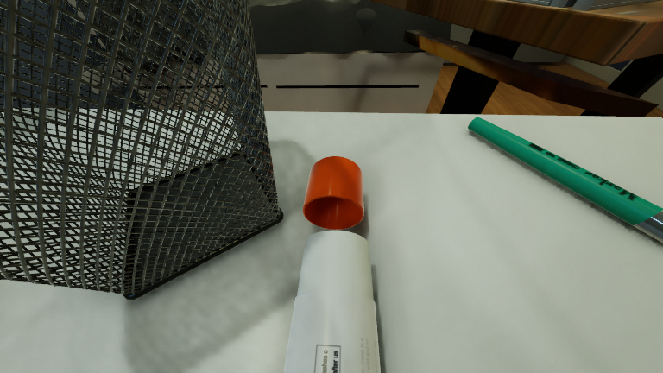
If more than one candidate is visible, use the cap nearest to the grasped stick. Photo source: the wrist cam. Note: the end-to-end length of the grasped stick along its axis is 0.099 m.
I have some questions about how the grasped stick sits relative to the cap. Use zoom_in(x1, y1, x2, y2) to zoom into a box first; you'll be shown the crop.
zoom_in(140, 80, 430, 370)
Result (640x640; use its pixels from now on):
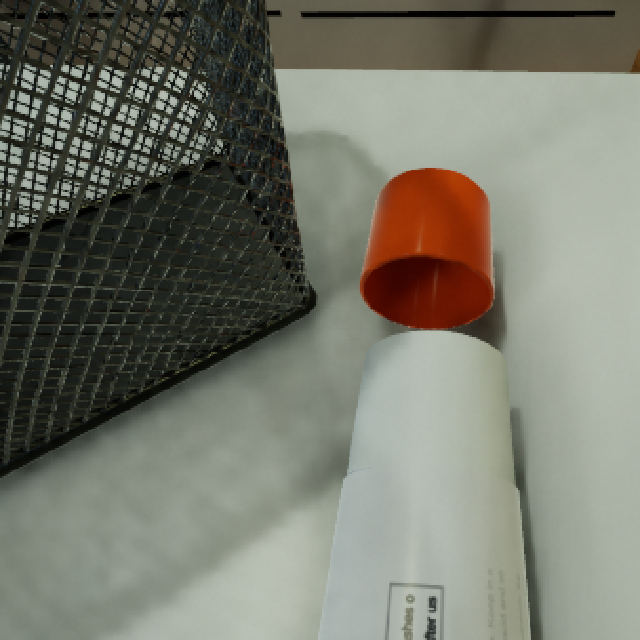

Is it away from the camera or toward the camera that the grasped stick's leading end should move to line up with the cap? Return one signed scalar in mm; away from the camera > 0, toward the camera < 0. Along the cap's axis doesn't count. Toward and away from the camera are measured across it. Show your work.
Leading end at (435, 366), cap at (426, 296)
Gap along the axis ≈ 15.6 mm
Pushed straight in, it lands at (439, 292)
Its miss has a component of 4.8 px toward the camera
Scale that way ≈ 2.75 px/mm
Offset = 4.8 / 2.75 = 1.7 mm
=> 1.7

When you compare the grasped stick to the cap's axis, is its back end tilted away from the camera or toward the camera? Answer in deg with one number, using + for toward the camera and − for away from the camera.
1

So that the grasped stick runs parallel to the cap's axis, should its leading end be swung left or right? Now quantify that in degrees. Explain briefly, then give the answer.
Leading end at (435, 366)
30 mm back along its center line: (426, 583)
If it were straight, that would be at (422, 583)
The difference has a component of 3.4 px right
At about 7.65 px/mm, that's 3.4 / 7.65 = 0.4 mm
Its back end leans asin(0.4 / 30) = 1° that way, so its leading end points left
=> 1° right

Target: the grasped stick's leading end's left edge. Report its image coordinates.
(364, 362)

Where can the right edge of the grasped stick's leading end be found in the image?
(505, 371)
